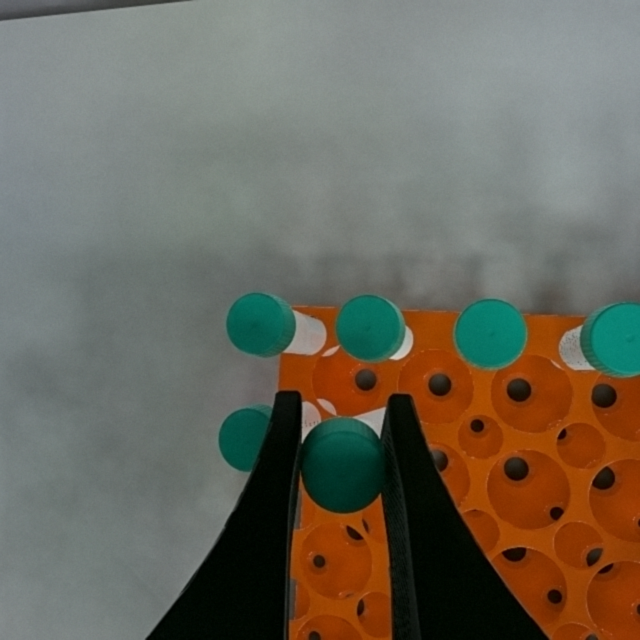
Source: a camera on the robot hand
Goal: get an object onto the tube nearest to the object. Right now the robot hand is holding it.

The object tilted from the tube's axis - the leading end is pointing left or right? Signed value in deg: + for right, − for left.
-13
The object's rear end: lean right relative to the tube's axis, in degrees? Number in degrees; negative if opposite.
+13
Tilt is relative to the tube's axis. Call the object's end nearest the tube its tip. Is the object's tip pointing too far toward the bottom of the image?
No
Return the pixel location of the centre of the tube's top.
(360, 444)
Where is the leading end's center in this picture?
(342, 458)
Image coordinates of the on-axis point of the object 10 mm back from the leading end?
(343, 471)
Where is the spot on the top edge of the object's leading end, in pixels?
(342, 416)
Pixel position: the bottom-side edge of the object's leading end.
(342, 499)
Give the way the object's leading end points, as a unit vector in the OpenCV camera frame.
[0.01, -0.08, 1.00]
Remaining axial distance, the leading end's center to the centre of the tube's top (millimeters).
Hard to tell from nearly end-on: probably 15 to 33 mm. A side view would settle it.
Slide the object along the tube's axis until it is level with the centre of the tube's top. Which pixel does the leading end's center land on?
(361, 444)
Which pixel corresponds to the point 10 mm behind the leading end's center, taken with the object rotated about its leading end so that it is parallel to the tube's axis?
(333, 464)
